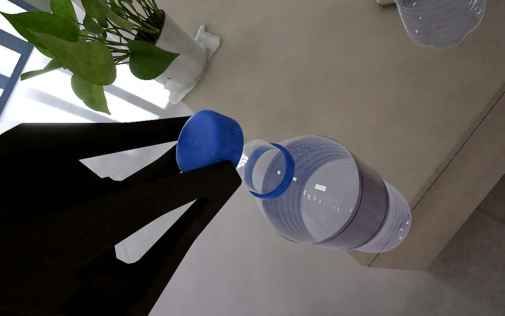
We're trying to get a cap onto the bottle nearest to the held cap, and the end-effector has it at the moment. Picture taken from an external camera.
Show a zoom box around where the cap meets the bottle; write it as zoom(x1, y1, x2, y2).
zoom(170, 100, 300, 230)
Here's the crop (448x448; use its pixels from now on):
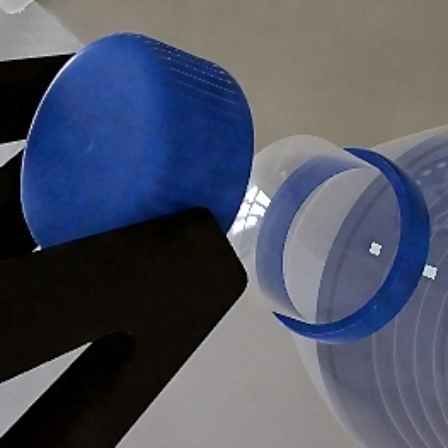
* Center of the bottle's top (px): (283, 219)
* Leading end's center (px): (170, 172)
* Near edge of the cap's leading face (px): (243, 204)
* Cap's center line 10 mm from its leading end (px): (107, 150)
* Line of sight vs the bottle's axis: 43.4 degrees
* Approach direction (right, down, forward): [0.63, 0.29, 0.72]
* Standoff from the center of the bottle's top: 2.3 cm
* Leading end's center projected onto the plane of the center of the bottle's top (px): (283, 221)

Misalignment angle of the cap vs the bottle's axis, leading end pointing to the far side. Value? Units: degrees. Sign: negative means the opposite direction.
-1.9

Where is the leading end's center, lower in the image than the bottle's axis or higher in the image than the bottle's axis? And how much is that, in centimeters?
0.0 cm
